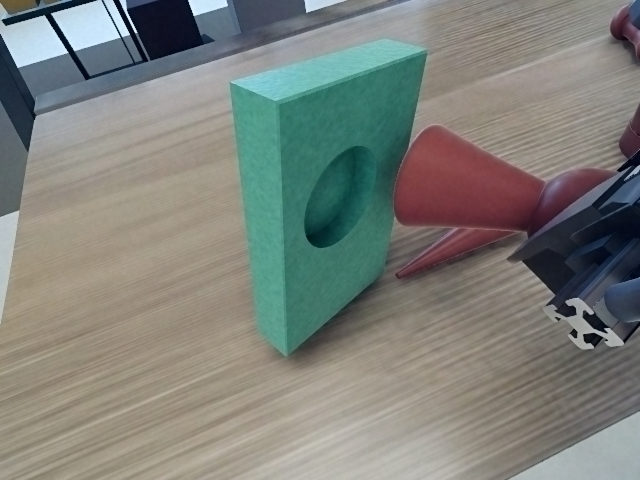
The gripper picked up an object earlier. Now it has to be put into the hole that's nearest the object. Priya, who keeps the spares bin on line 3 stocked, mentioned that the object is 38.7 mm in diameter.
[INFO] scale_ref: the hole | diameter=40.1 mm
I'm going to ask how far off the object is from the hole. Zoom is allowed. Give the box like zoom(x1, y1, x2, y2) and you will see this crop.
zoom(240, 0, 610, 370)
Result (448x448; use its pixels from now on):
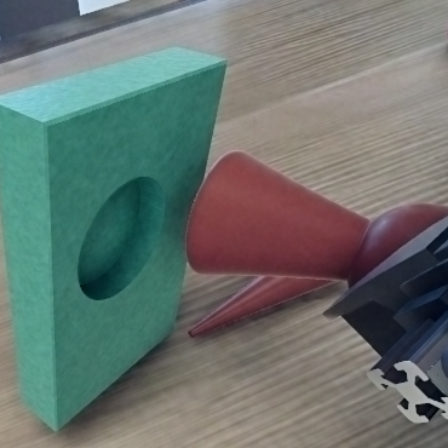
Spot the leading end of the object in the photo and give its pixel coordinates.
[214, 212]
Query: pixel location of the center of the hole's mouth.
[124, 241]
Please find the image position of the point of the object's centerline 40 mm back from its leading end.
[351, 252]
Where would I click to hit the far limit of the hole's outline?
[153, 251]
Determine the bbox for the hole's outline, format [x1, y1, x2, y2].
[77, 176, 165, 300]
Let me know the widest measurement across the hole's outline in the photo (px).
135 px
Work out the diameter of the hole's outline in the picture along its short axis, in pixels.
68 px
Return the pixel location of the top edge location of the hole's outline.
[154, 179]
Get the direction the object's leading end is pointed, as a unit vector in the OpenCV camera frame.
[-0.77, -0.35, 0.53]
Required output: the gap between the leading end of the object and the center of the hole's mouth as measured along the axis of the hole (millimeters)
14.3 mm
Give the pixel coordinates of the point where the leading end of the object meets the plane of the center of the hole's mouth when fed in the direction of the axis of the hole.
[176, 196]
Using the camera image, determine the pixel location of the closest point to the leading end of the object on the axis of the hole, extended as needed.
[162, 261]
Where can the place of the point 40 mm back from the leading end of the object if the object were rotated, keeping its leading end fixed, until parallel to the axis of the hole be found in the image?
[343, 269]
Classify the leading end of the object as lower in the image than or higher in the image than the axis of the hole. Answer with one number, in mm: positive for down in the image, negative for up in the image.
-19.5
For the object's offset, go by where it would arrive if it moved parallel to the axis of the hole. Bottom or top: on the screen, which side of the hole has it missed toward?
top
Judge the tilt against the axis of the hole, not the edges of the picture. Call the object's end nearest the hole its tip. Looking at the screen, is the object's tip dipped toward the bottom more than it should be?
Yes
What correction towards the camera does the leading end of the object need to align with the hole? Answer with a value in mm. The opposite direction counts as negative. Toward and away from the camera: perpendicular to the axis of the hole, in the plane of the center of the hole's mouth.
17.7
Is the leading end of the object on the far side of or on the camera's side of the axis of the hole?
Far side
